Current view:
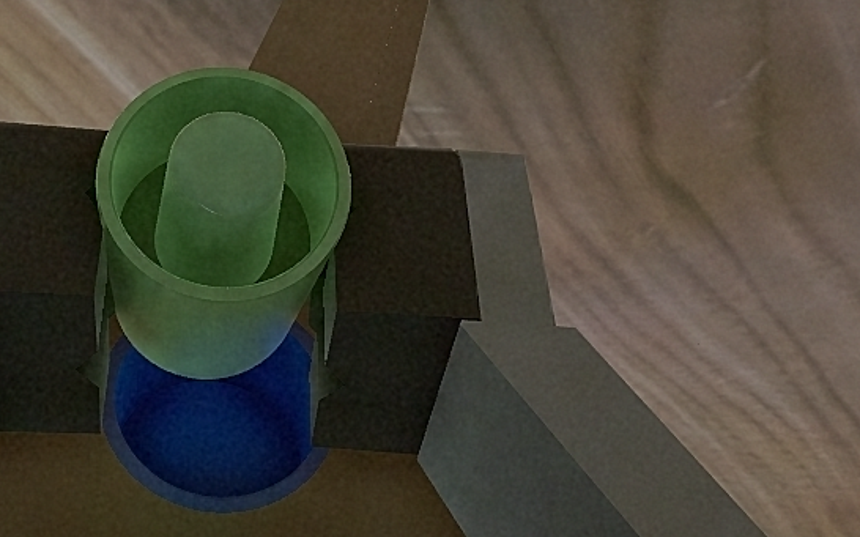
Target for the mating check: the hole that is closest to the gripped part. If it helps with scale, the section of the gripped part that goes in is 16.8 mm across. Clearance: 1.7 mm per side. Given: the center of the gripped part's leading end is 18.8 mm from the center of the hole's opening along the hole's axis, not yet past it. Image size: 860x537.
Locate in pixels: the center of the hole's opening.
(219, 396)
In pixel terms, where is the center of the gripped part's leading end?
(205, 288)
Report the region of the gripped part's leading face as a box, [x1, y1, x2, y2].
[112, 202, 298, 380]
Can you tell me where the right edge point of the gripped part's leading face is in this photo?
(297, 304)
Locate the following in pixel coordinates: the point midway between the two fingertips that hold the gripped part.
(220, 176)
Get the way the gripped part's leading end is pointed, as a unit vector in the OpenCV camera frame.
[-0.08, 0.42, 0.91]
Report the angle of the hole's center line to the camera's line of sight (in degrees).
27.2
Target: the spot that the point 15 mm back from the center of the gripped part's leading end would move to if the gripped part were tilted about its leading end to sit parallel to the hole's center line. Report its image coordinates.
(220, 184)
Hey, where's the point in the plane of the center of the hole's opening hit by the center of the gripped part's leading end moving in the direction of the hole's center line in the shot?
(191, 391)
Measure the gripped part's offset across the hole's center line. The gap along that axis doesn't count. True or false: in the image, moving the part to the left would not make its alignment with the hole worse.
False
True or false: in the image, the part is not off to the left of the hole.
False
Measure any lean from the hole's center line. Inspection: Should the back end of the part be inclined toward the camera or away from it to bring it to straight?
The back end should be inclined 13.5° away from the camera.
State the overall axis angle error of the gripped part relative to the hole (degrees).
13.5
